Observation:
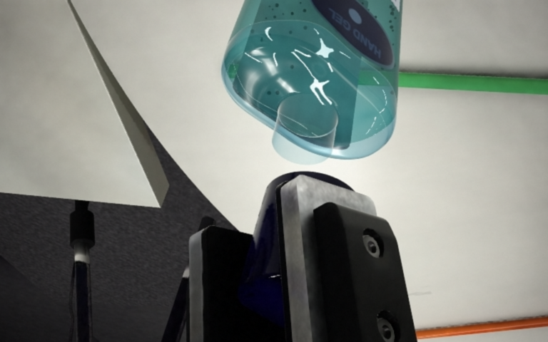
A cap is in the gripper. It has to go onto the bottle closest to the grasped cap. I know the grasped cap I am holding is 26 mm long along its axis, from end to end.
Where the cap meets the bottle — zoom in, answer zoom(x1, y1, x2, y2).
zoom(230, 50, 440, 260)
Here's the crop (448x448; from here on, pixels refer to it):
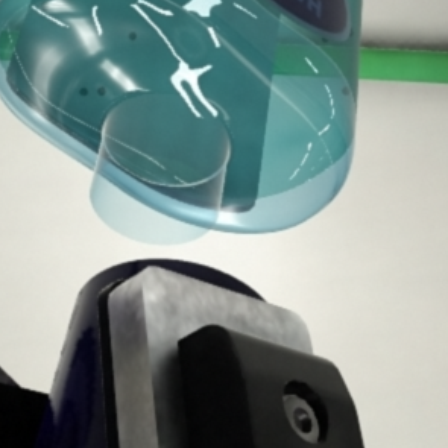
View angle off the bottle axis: 45.4°
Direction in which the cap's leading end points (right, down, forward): [0.19, -0.75, 0.63]

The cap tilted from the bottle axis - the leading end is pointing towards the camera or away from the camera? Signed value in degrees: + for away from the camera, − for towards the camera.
0.8

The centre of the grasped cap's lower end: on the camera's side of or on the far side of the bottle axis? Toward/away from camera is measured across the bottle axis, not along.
Far side

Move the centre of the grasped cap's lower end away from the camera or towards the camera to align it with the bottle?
Towards
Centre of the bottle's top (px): (168, 140)
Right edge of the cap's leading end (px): (280, 346)
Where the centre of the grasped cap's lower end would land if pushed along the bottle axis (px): (205, 159)
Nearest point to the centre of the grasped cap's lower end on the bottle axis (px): (135, 305)
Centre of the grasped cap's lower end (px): (177, 325)

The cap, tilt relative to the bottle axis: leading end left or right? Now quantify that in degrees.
Right, 0.8°

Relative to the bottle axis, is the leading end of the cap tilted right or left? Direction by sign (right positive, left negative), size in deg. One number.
0.8
